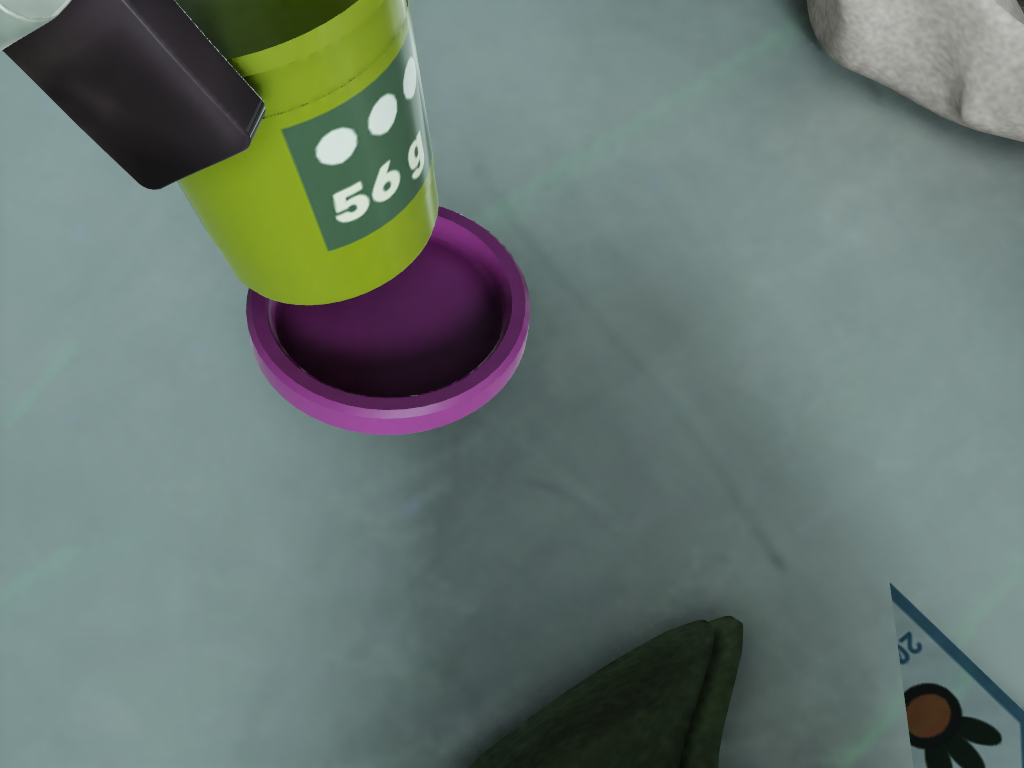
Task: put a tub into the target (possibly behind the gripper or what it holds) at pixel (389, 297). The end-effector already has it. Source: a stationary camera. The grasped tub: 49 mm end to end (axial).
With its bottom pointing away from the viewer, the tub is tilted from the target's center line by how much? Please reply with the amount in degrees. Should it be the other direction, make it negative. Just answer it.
-5
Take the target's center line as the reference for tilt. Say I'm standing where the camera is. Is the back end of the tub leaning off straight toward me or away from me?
Away
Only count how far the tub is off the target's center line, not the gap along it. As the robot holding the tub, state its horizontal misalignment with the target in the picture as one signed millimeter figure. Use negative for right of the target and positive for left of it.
+9.1 mm
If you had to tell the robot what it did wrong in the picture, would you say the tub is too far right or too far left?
I'd say it's too far left.
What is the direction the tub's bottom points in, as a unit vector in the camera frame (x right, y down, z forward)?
[0.16, 0.62, 0.77]
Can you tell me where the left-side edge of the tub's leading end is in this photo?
(228, 248)
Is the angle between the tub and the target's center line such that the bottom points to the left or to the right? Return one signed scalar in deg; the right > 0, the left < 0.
13
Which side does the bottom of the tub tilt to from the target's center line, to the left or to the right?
Right
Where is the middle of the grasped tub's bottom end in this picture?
(333, 227)
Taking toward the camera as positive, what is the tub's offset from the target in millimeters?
-5.7 mm
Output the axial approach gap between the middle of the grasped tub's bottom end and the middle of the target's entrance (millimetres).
12.4 mm
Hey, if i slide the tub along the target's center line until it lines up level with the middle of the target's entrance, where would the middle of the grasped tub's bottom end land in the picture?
(337, 274)
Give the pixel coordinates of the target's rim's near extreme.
(396, 396)
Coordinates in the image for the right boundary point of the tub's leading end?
(440, 205)
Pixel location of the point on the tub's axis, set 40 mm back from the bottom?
(255, 26)
